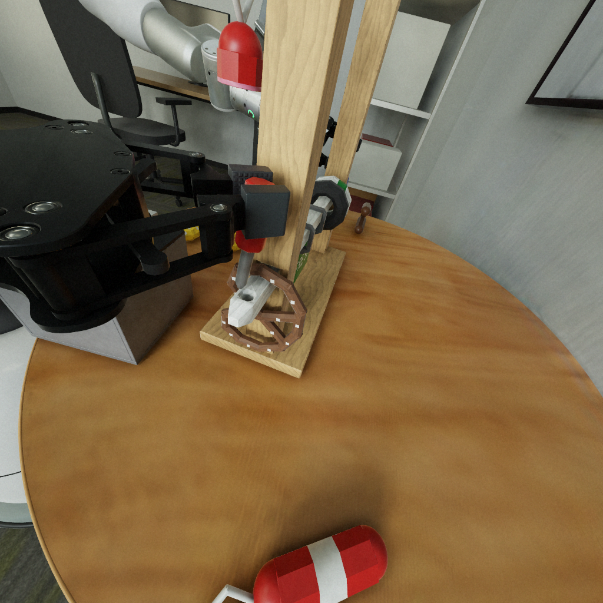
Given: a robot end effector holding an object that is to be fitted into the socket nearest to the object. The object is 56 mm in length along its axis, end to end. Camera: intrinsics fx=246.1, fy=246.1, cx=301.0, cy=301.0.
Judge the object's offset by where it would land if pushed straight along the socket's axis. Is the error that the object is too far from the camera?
Yes
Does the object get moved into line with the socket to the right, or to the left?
right
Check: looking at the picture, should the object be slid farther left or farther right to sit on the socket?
Farther right
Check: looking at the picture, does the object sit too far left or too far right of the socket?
Too far left
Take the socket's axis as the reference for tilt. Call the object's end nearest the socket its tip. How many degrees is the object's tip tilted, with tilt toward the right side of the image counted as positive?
-8°
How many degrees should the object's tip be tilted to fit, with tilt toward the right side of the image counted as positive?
8°
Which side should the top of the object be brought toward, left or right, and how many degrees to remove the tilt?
Left, 8°
